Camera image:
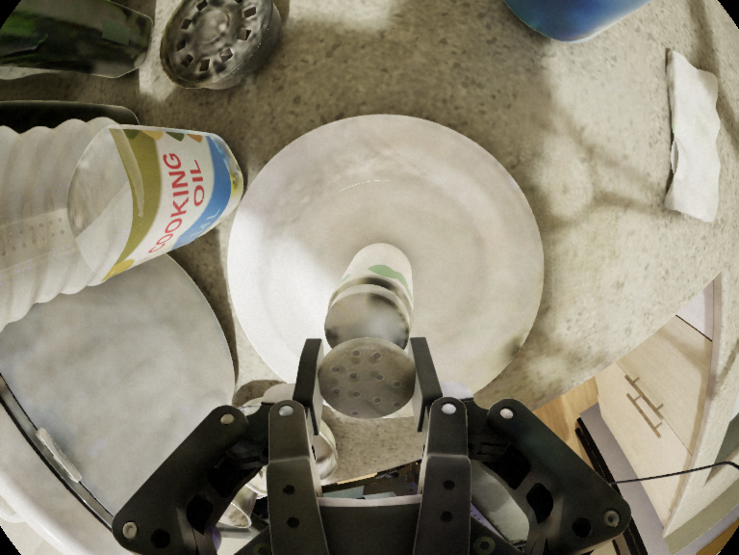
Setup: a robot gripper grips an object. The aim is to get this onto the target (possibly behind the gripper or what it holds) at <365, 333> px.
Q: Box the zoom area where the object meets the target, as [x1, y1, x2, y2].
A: [260, 220, 470, 430]
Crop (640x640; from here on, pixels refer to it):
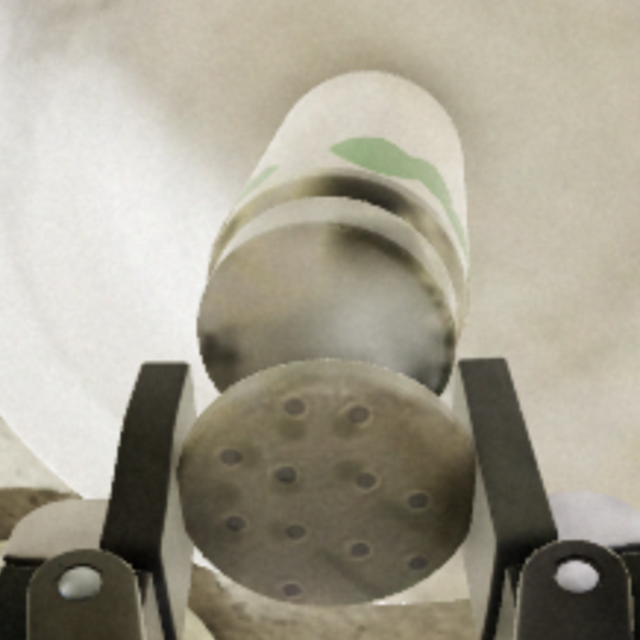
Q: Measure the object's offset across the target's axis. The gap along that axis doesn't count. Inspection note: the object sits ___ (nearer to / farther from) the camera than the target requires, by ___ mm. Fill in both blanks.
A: Farther from, 3.8 mm
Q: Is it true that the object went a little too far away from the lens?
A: Yes
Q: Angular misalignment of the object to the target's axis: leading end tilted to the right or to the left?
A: left
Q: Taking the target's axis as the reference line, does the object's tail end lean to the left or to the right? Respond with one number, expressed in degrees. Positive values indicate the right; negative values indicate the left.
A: +7
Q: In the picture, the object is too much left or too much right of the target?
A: Too much right
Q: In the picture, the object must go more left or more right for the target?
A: More left
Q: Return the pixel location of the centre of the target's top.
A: (323, 347)
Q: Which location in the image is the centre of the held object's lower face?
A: (327, 481)
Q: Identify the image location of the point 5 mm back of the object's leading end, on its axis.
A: (328, 506)
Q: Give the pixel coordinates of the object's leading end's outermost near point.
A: (356, 357)
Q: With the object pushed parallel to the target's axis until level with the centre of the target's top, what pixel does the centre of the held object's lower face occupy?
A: (348, 373)
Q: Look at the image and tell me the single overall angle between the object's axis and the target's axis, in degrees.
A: 7°
